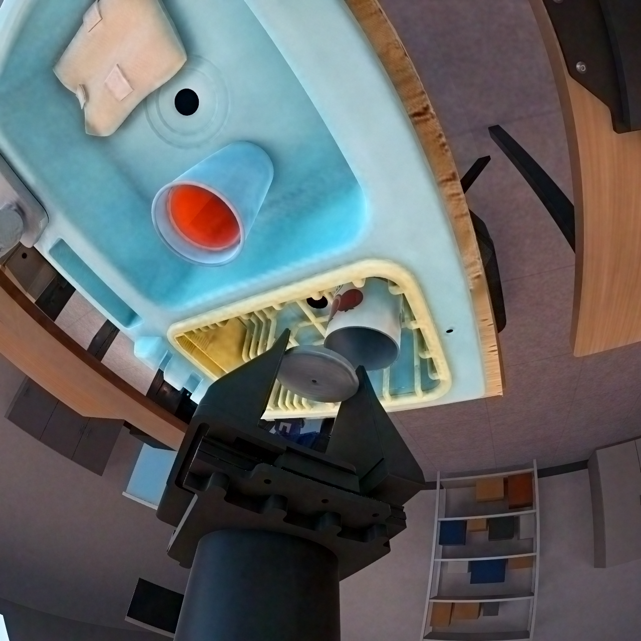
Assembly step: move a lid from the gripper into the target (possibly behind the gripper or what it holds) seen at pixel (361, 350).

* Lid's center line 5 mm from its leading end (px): (315, 377)
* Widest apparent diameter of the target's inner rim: 72 px
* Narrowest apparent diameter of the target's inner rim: 43 px
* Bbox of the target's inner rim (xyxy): [325, 327, 397, 370]
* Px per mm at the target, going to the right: 1.7
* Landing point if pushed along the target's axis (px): (324, 340)

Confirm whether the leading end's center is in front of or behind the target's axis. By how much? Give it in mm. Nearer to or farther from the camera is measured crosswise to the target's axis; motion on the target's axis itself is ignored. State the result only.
3.2 mm in front

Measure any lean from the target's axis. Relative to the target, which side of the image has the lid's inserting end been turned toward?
Right
